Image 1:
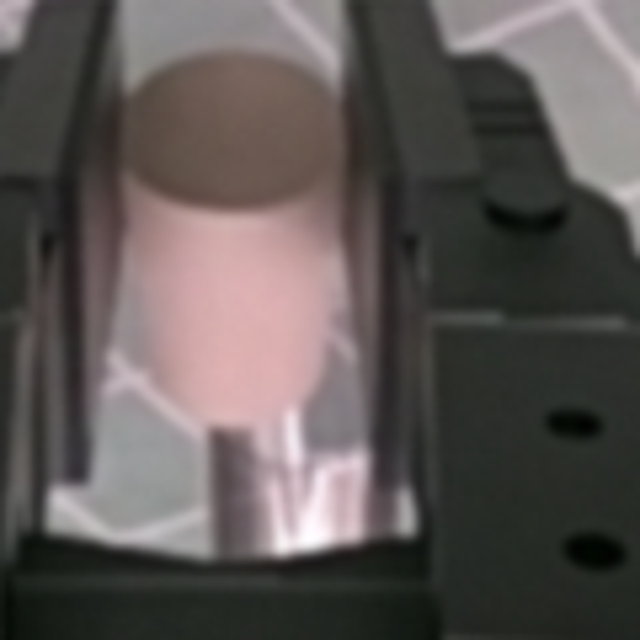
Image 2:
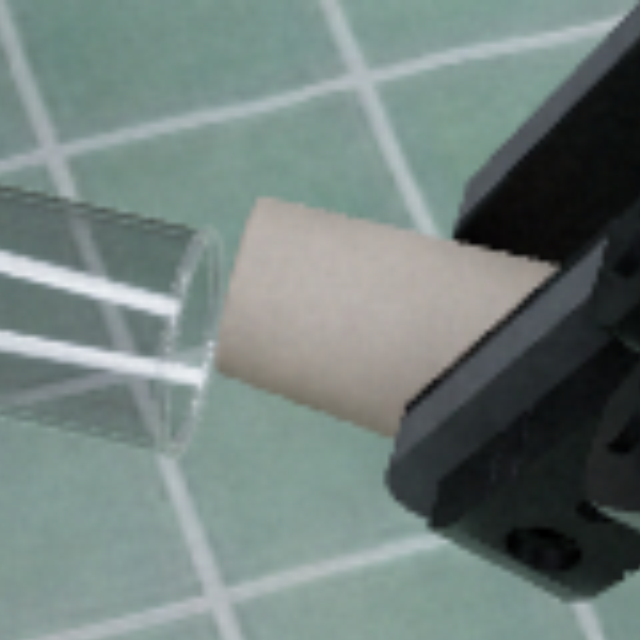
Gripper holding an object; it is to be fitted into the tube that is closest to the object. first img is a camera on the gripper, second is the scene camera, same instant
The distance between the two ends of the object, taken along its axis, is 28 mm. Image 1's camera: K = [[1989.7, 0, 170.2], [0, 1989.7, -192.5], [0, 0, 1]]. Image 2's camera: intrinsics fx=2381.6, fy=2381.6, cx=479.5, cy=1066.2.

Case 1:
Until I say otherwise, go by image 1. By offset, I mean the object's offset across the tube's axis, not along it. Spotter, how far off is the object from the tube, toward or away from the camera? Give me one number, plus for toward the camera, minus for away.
+1 mm
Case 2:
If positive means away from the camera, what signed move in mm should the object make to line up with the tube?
+1 mm
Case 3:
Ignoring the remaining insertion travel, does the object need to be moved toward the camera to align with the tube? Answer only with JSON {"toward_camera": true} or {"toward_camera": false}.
{"toward_camera": false}
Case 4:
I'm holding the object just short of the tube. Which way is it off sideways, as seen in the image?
Left.
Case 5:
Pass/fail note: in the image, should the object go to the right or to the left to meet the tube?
To the right
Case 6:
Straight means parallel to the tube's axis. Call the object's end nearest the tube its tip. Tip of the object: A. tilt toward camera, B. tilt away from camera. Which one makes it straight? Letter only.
B
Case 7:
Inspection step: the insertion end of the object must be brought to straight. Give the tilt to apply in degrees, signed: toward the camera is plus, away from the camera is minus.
-7°
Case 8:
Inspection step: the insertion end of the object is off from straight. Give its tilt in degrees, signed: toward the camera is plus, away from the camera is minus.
7°
